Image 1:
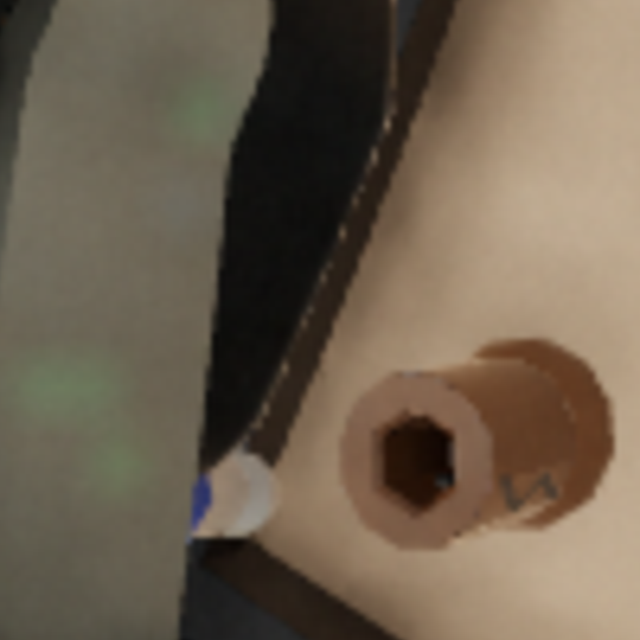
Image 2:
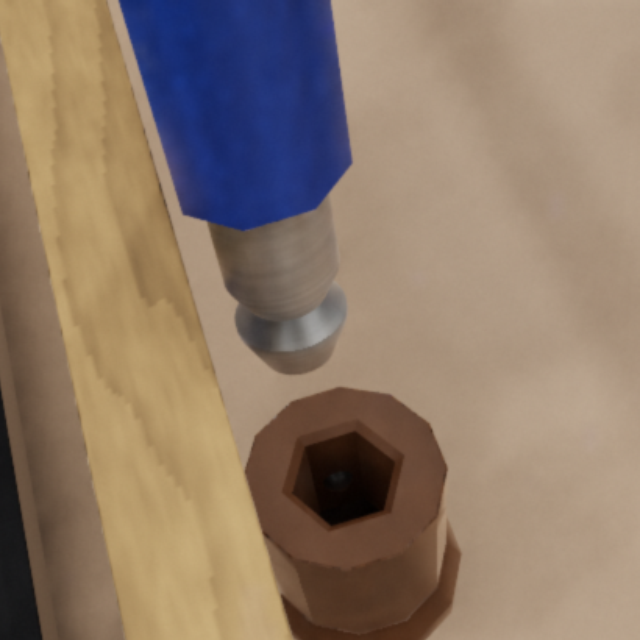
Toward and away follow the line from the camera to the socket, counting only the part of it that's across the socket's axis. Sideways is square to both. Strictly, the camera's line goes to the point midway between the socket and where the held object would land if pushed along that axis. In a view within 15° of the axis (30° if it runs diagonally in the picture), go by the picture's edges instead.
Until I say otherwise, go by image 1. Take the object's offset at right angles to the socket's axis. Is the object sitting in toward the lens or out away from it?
out
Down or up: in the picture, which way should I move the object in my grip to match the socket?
down
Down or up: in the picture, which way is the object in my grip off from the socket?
up
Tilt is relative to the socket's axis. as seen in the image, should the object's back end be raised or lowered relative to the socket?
it should be lowered.
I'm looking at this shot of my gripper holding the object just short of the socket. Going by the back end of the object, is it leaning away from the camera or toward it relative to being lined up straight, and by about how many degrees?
Toward the camera, 6.0°
